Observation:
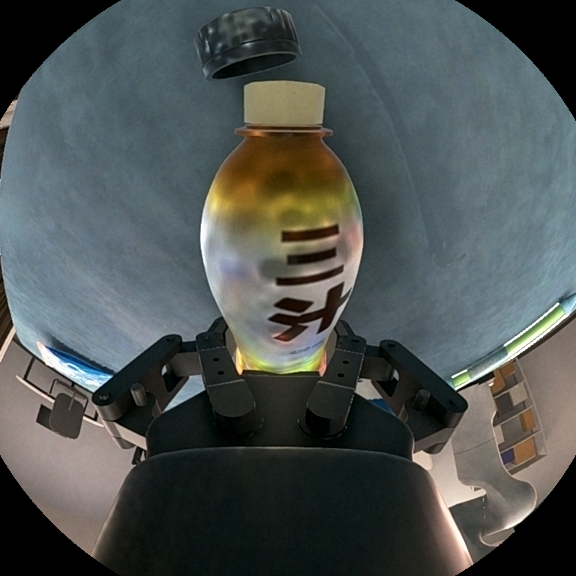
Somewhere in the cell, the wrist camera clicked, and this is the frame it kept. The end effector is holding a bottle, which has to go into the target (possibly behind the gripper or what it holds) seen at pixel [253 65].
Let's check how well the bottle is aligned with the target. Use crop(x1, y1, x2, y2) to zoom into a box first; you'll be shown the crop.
crop(110, 40, 400, 330)
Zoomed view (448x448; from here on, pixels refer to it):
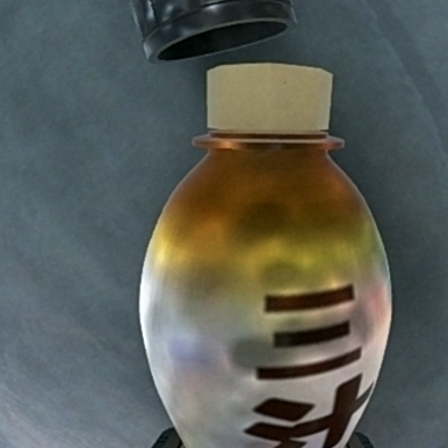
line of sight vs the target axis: 78°
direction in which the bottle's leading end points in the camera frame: [0.03, -0.71, -0.70]
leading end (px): (270, 69)
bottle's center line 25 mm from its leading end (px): (267, 177)
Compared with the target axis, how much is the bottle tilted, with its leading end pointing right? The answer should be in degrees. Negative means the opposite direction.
14
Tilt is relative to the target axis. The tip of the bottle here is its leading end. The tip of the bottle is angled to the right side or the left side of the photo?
It is angled to the right side.
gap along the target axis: 9 mm
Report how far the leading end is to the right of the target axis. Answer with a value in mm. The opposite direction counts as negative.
8
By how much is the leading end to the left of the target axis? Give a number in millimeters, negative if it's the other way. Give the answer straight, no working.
-8
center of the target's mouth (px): (222, 40)
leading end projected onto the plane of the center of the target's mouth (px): (260, 31)
